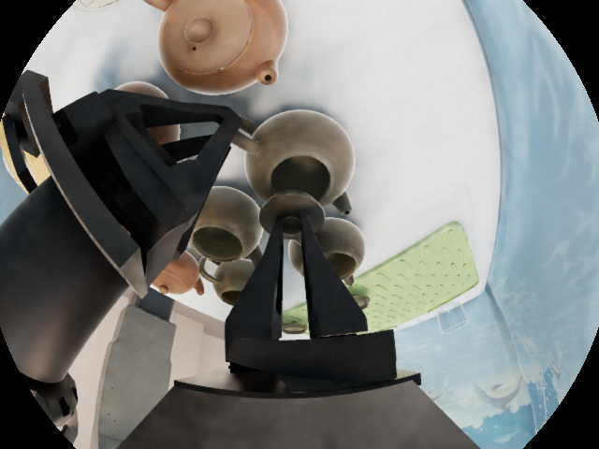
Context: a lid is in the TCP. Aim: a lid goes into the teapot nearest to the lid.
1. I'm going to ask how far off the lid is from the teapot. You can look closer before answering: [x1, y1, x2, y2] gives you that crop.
[220, 120, 390, 290]
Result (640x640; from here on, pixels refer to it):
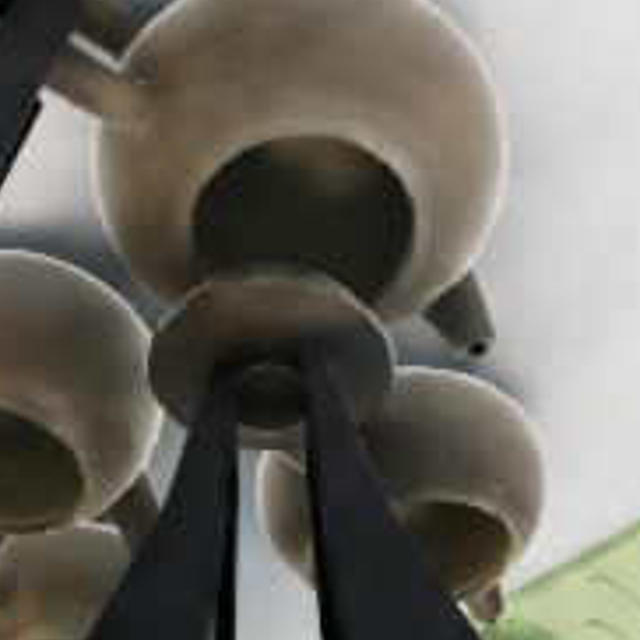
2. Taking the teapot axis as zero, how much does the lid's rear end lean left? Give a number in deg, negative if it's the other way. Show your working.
Leading end at [269, 334]
20 mm back along its center line: [270, 419]
If it were straight, that would be at [269, 412]
The difference has a component of 0.0 px left
At about 5.92 px/mm, that's 0.0 / 5.92 = 0.0 mm
Its rear end leans asin(0.0 / 20) = 0° that way
Final answer: 0
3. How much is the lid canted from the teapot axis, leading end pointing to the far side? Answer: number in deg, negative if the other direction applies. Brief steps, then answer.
If it were straight, the lid would be seen about 41° from end-on
It's seen about 46° from end-on
Its rear end leans 46 - 41 = 5° to the far side, so its leading end points to the near side
Final answer: -5
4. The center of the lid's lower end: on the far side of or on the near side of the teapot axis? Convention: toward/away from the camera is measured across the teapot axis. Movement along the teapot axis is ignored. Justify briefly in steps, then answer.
Leading end at [269, 334], teapot at [301, 236]
Gap along the axis ≈ 3.1 mm
Pushed straight in, it lands at [269, 324]
Its miss has a component of 87.1 px to the far side
Scale that way ≈ 4.41 px/mm
Offset = 87.1 / 4.41 = 19.8 mm
Final answer: far side
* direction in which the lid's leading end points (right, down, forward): [-0.03, -0.76, 0.65]
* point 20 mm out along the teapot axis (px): [305, 307]
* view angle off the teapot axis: 34 degrees
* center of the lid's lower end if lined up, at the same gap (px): [302, 246]
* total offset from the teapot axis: 20.7 mm
